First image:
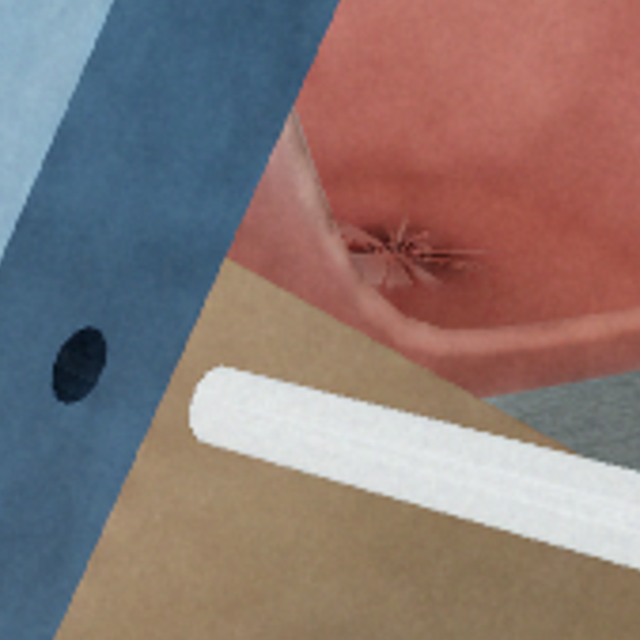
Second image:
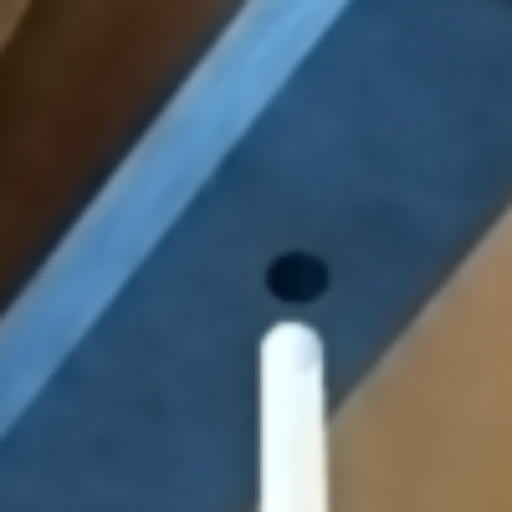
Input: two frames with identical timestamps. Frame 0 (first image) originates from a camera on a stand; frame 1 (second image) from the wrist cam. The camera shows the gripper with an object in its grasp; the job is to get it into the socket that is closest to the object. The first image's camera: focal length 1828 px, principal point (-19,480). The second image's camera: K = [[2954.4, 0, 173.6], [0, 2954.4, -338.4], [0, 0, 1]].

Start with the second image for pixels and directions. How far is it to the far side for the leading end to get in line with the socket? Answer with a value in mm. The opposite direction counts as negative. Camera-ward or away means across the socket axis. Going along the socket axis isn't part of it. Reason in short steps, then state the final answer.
The second image: leading end at (292,349), socket at (297,278)
The first image: leading end at (215,405), socket at (79,365)
Let g be the gap along the axis, d the offset away from the second image's camera, and s the offset to the right in the second image
s ≈ -0.7 mm
In the second image it looks 6.9 mm out along the axis: 0.6 g + 0.8 d = 6.9
In the first image it looks -1.5 mm across the axis (down is positive): 0.81 d - 0.58 s = -1.5
Solving: g = 14.6 mm, d = -2.4 mm
Answer: 2.4

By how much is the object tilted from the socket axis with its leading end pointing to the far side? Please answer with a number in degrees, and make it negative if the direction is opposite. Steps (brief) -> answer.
If it were straight, the object would be seen about 38° from end-on
It's seen about 30° from end-on
Its tail end leans 38 - 30 = 8° to the near side, so its leading end points to the far side
Answer: 8
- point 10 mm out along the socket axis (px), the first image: (173,407)
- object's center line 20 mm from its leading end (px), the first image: (443,467)
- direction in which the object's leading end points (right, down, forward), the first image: [-0.69, -0.24, 0.68]
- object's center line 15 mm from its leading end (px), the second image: (293,430)
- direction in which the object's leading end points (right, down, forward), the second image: [0.03, -0.29, 0.96]
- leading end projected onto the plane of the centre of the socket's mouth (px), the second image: (290,260)
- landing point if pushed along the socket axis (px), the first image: (74,343)

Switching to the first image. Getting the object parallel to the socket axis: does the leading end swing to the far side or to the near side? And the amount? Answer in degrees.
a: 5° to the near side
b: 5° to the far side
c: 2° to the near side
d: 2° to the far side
a

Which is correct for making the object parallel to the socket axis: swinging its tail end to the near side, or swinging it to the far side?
far side

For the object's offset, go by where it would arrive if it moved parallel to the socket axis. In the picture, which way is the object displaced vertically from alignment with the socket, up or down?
Up
